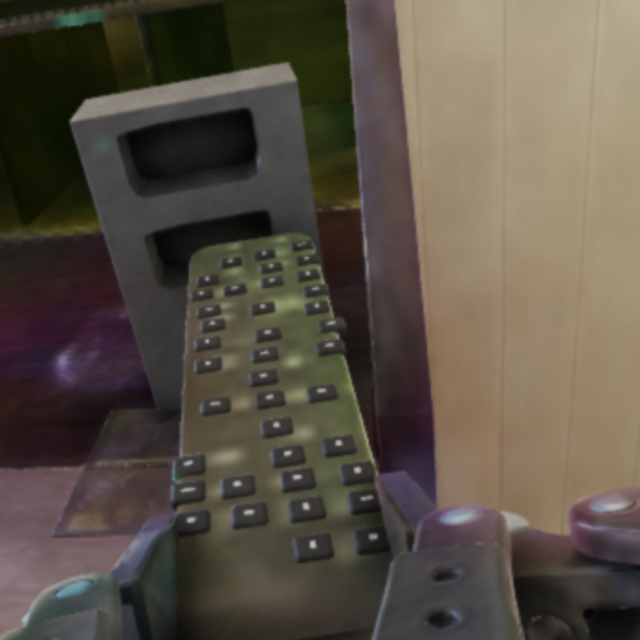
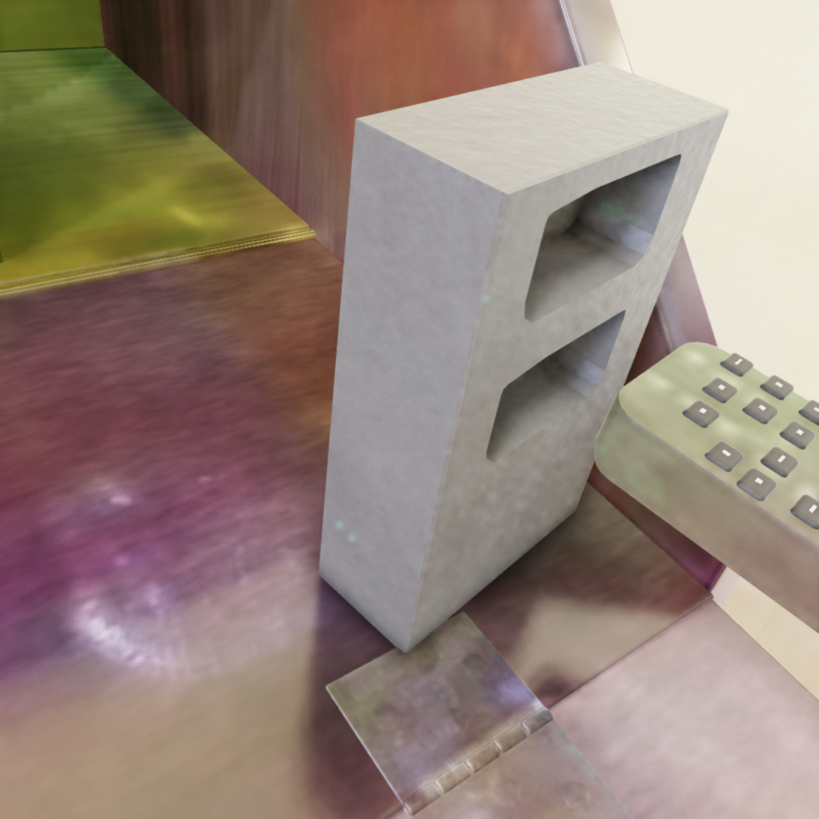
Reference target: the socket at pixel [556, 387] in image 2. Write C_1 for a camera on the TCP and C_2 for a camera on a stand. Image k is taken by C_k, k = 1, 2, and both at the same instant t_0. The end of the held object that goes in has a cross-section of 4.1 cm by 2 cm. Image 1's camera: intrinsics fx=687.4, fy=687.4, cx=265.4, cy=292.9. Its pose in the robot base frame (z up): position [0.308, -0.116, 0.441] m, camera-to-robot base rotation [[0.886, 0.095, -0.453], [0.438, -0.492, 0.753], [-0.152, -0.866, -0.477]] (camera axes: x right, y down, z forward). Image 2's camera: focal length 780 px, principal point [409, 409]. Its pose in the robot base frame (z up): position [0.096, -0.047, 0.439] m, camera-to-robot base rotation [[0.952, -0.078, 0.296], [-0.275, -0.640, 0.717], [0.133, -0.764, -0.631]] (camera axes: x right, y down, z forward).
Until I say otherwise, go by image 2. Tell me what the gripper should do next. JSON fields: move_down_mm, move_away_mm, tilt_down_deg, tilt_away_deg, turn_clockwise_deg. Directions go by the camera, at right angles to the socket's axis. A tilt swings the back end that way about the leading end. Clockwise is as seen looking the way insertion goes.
{"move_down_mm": 8.1, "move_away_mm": -11.9, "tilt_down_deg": -3, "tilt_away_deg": -2, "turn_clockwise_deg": -1}
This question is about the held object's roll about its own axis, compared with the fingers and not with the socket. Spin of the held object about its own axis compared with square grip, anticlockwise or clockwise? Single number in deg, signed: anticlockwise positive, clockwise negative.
-2
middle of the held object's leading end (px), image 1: [253, 260]
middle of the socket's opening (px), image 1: [212, 251]
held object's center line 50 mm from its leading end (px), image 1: [262, 346]
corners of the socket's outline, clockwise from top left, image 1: [142, 231], [268, 209], [279, 269], [158, 291]
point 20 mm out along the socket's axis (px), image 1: [211, 276]
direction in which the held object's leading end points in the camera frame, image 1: [-0.07, -0.52, 0.85]
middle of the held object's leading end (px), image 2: [638, 393]
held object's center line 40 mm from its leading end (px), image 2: [805, 503]
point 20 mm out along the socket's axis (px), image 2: [634, 435]
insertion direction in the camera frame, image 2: [-0.71, -0.52, 0.47]
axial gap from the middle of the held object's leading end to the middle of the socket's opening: 12.5 mm
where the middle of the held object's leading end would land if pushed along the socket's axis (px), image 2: [592, 365]
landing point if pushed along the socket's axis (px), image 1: [251, 245]
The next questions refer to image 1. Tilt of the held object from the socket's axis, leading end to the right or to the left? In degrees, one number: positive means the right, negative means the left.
0
